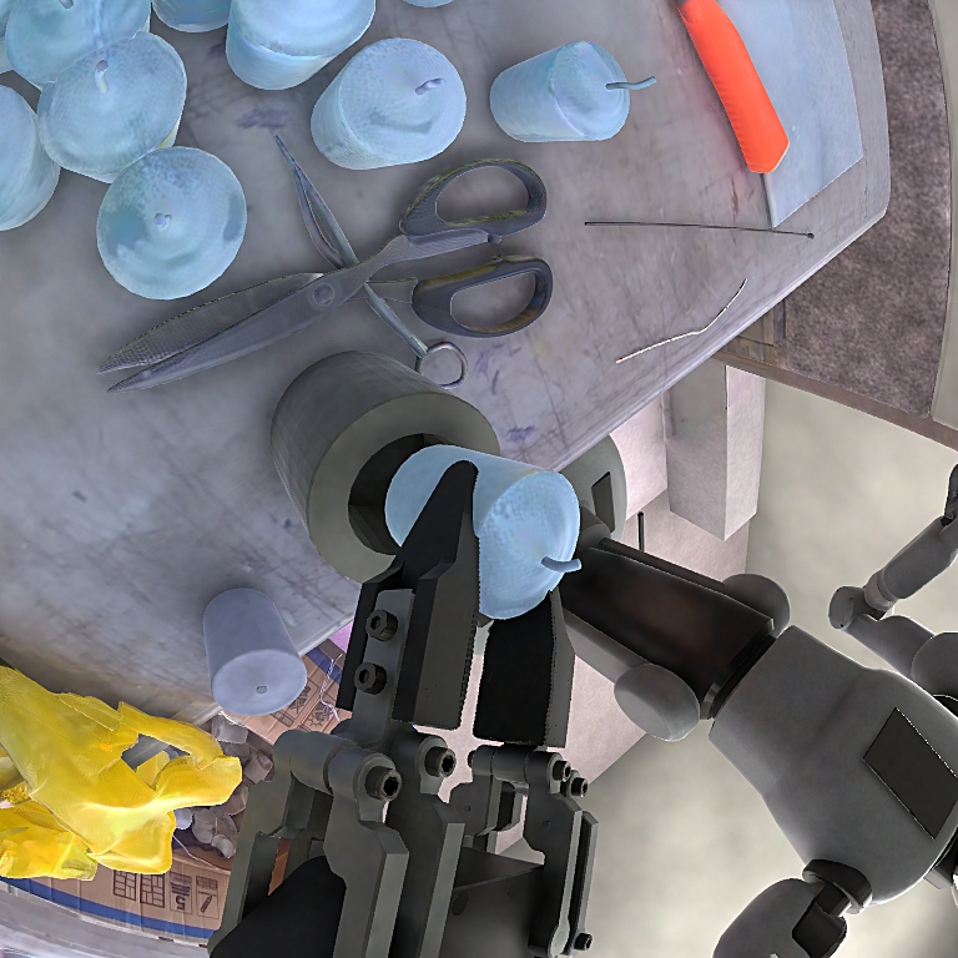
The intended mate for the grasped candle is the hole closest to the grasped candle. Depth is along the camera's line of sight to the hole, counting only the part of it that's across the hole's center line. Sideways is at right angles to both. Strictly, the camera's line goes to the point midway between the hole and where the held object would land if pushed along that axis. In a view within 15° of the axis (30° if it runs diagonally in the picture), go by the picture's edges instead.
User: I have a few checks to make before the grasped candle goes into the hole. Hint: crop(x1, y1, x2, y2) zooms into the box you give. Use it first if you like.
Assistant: crop(270, 290, 660, 680)
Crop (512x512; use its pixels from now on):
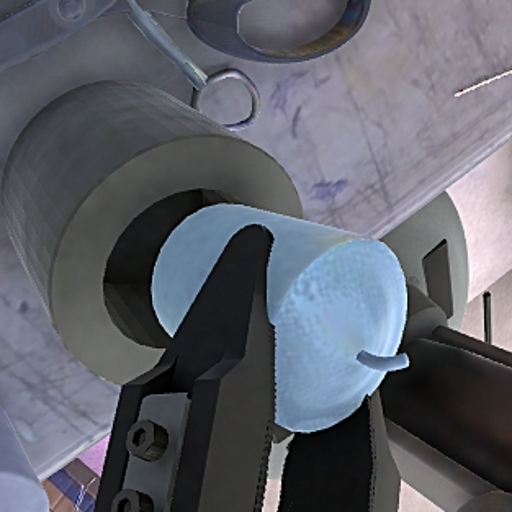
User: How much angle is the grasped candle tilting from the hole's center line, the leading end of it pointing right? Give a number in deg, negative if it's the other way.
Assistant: -11
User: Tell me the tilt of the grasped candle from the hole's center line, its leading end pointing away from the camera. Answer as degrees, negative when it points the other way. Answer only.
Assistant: 2
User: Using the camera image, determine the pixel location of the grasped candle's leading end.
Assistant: [212, 274]
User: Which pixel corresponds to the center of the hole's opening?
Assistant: [187, 272]
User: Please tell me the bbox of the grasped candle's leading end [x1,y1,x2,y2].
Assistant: [148, 202, 269, 344]
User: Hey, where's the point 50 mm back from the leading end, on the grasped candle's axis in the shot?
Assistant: [381, 358]
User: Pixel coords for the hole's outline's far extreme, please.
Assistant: [233, 318]
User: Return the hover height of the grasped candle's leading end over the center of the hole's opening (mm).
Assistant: 5.0 mm
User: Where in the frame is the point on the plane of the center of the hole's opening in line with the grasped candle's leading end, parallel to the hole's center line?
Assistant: [202, 264]
